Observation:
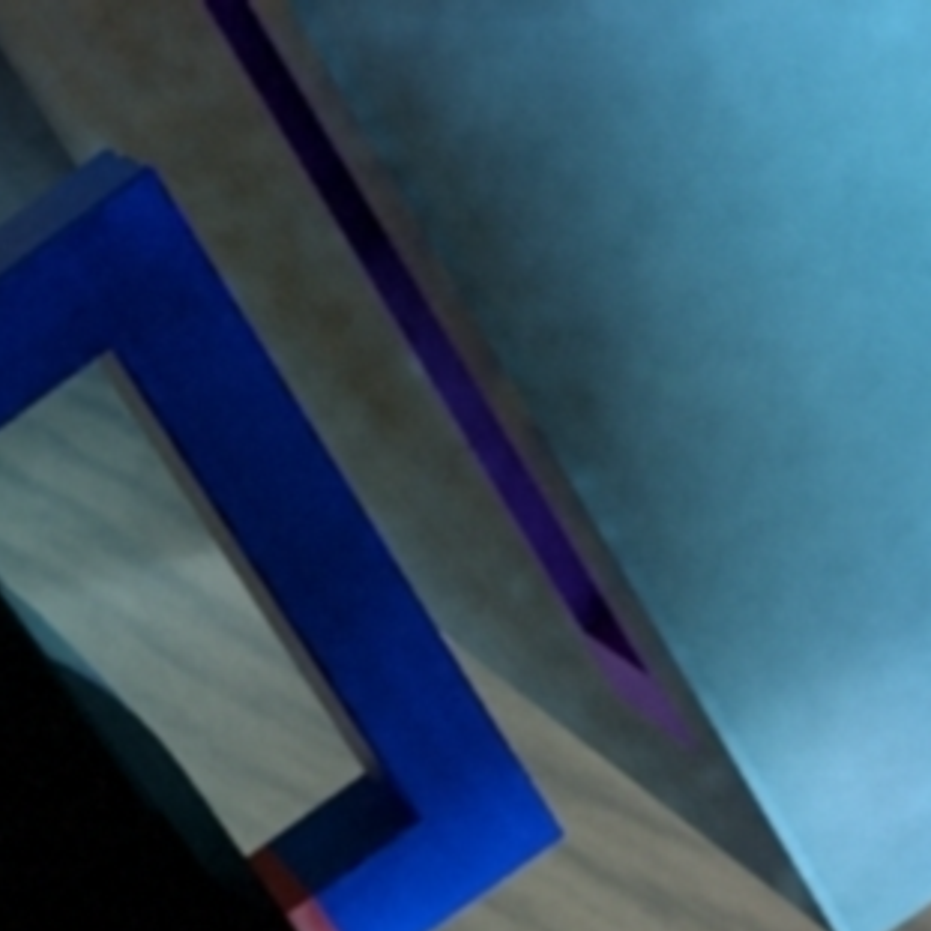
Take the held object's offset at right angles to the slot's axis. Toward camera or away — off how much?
3.3 mm toward the camera.
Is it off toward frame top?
No
